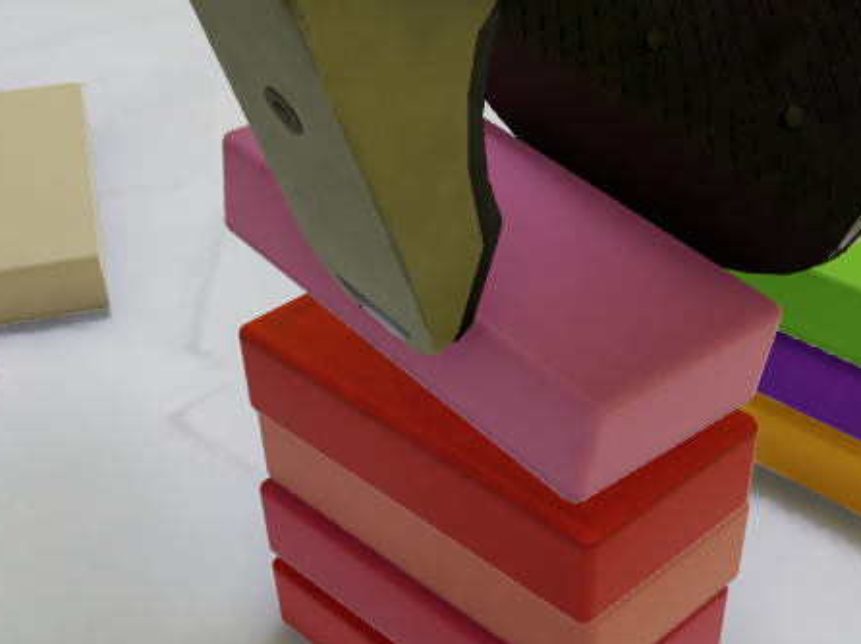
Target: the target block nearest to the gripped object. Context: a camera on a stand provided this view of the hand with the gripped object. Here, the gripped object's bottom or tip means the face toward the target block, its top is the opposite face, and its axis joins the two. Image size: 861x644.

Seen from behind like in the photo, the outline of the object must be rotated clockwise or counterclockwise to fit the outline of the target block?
counterclockwise

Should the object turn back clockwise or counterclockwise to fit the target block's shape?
counterclockwise

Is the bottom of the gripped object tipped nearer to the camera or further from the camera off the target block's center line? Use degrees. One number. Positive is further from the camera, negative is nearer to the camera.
4

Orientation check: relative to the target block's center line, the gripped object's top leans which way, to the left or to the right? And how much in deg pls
right, 8°

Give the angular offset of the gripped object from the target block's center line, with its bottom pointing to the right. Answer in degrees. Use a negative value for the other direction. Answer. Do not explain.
-8

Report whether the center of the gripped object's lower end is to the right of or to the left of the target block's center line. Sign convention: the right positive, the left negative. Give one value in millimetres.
-0.5
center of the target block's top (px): [482, 368]
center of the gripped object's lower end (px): [476, 310]
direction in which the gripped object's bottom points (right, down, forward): [-0.09, 0.68, 0.73]
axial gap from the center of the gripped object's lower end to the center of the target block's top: 7.7 mm
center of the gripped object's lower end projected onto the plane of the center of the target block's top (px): [478, 367]
